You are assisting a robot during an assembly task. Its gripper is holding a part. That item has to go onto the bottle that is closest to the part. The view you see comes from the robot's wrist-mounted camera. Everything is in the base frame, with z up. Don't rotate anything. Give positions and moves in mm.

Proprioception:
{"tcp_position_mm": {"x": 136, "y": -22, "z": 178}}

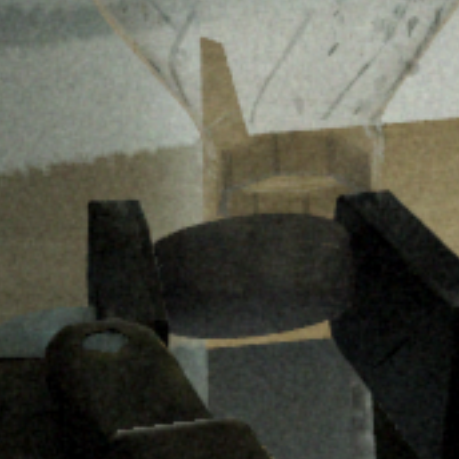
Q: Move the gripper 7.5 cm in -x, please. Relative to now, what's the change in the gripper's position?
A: {"x": -75, "y": 0, "z": 0}
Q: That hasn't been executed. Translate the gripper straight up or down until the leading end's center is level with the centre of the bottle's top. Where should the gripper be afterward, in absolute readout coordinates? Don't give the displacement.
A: {"x": 136, "y": -22, "z": 170}
